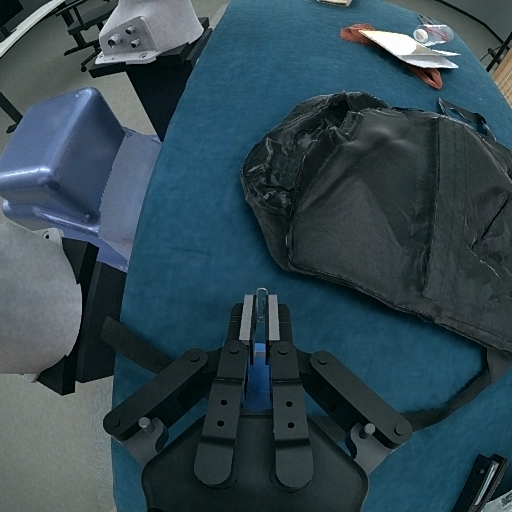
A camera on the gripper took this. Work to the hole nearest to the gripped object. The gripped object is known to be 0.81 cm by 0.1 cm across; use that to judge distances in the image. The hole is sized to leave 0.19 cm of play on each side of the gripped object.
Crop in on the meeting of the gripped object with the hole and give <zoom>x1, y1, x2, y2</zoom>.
<zoom>200, 270, 330, 400</zoom>
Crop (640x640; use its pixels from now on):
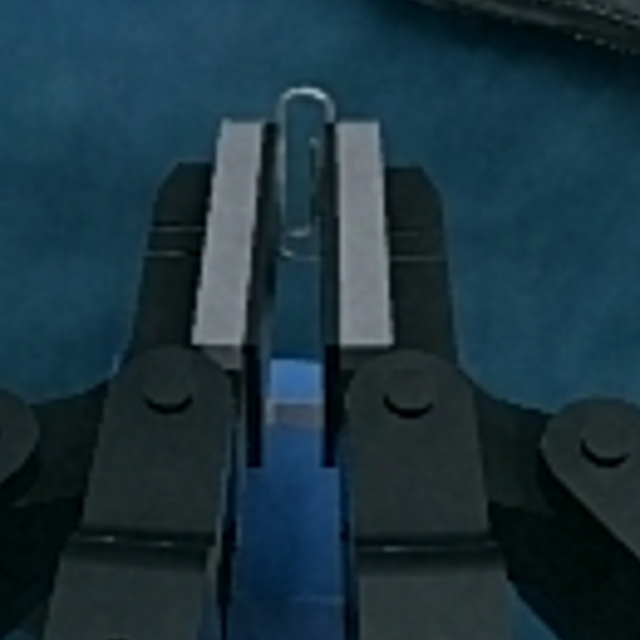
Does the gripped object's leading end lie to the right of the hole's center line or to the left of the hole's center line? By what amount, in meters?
Left, 0.0022 m
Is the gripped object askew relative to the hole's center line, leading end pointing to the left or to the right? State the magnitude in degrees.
Right, 1 degree
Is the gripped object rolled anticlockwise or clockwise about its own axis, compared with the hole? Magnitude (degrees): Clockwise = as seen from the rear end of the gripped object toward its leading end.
Can't tell exactly from this view: probably between 28 degrees clockwise and 6 degrees anticlockwise. A closer look or another angle would help.
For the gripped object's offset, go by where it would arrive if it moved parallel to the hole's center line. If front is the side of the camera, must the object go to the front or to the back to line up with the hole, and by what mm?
To the back, 1.9 mm.
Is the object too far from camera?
No
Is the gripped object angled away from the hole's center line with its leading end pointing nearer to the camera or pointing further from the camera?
Further
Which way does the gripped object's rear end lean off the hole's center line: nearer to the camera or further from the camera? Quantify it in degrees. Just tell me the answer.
Nearer, 14 degrees
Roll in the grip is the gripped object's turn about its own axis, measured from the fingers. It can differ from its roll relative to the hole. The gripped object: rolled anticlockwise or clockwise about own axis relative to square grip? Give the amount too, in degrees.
Can't tell exactly from this view: somewhere between 6 degrees clockwise and 28 degrees anticlockwise. I'd look again from closer, or from another side.
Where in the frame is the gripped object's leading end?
(300, 262)
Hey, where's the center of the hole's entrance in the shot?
(310, 414)
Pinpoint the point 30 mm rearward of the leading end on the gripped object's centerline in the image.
(301, 88)
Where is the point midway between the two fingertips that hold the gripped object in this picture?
(298, 215)
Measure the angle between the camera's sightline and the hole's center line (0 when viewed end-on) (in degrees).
51 degrees
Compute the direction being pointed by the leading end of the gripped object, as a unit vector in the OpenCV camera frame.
[0.01, 0.85, 0.52]
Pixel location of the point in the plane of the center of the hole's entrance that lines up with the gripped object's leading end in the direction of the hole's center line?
(294, 421)
